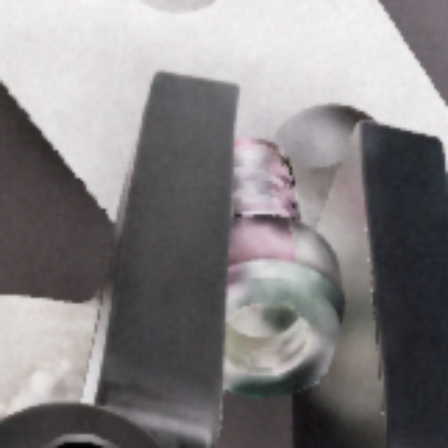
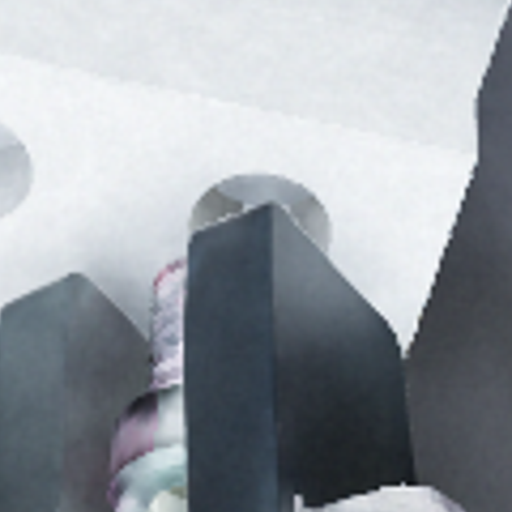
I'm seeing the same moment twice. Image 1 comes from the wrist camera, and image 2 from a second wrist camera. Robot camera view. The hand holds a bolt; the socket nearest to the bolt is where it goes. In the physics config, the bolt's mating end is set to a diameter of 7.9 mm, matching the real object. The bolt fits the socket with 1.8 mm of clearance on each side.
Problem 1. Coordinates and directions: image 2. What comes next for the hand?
Tilt the bolt's tail end 3° left and 4° towards the camera, pivoting on its leading end. Shift the bolt 4.2 mm right and 5.9 mm towards the camera. Then guide it straight in.
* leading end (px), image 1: (249, 175)
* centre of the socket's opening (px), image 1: (328, 161)
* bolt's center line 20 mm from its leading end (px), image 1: (262, 310)
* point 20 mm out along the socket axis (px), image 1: (361, 274)
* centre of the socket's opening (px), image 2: (259, 230)
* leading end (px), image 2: (201, 291)
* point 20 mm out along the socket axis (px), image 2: (246, 401)
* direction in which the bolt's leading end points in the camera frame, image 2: [0.02, -0.63, 0.78]
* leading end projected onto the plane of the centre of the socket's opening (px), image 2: (202, 283)
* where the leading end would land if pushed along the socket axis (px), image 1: (248, 170)
